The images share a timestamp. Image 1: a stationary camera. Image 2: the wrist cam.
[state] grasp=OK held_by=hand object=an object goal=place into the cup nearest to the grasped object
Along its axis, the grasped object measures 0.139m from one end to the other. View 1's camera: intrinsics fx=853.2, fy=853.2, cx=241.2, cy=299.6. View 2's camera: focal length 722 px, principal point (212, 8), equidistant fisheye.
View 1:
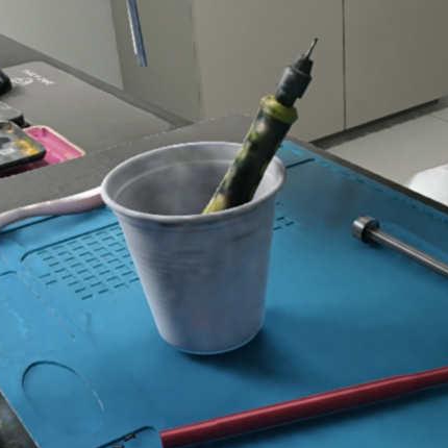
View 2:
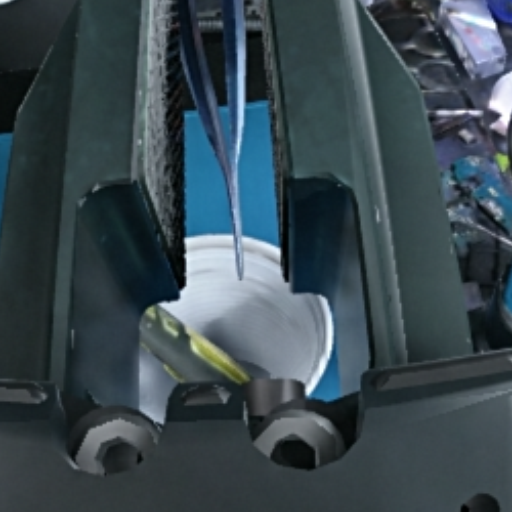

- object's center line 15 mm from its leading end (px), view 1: (134, 21)
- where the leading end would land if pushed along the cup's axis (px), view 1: (157, 176)
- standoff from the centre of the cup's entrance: 42.2 mm
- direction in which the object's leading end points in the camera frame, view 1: [0.11, 0.88, 0.47]
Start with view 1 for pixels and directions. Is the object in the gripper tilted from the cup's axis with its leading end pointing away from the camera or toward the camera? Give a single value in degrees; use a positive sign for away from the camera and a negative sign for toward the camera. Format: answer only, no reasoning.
-4
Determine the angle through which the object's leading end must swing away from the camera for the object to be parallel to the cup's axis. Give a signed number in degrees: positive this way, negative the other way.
4
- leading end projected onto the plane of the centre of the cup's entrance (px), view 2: (250, 349)
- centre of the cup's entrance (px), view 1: (193, 176)
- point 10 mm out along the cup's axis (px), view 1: (191, 150)
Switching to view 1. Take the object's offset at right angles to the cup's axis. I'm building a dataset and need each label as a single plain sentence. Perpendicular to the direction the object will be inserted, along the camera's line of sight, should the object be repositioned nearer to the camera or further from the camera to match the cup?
It should be repositioned nearer to the camera.
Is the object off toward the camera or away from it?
away
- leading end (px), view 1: (142, 65)
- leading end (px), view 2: (241, 266)
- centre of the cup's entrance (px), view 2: (209, 327)
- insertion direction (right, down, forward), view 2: [0.09, 0.82, 0.56]
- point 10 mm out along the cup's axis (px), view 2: (206, 310)
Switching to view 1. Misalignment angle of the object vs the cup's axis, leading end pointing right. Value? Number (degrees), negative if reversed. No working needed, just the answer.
2
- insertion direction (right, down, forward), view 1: [0.08, 0.85, 0.52]
